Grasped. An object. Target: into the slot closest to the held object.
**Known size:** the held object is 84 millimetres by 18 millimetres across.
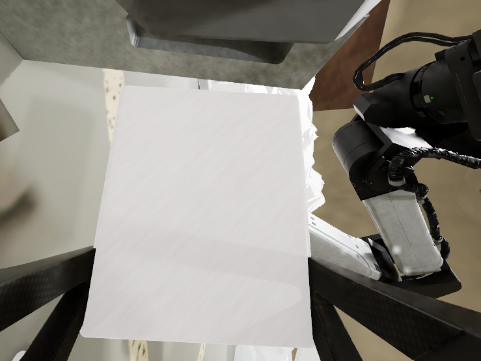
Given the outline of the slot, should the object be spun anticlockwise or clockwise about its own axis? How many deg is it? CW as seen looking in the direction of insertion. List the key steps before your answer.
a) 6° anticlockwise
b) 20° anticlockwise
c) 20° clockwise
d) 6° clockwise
Across its leading end, its midline runs from [126, 92] to [292, 101]
Matched to the slot, that would run from [124, 87] to [289, 105]
So it's rolled about 6° anticlockwise
Answer: d
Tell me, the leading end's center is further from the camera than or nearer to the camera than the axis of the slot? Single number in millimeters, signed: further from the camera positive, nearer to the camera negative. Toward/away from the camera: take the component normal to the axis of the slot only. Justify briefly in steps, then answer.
Leading end at [209, 97], slot at [211, 42]
Gap along the axis ≈ 33.2 mm
Pushed straight in, it lands at [211, 45]
Its miss has a component of 3.0 px further from the camera
Scale that way ≈ 1.4 px/mm
Offset = 3.0 / 1.4 = 2.1 mm
Answer: 2.1
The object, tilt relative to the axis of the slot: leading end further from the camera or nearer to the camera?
nearer
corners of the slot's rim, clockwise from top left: [124, 13], [298, 36], [280, 64], [131, 46]
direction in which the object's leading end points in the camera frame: [0.05, -0.96, 0.29]
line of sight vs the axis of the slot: 45°
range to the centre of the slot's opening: 13.8 cm
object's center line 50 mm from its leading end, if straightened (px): [206, 199]
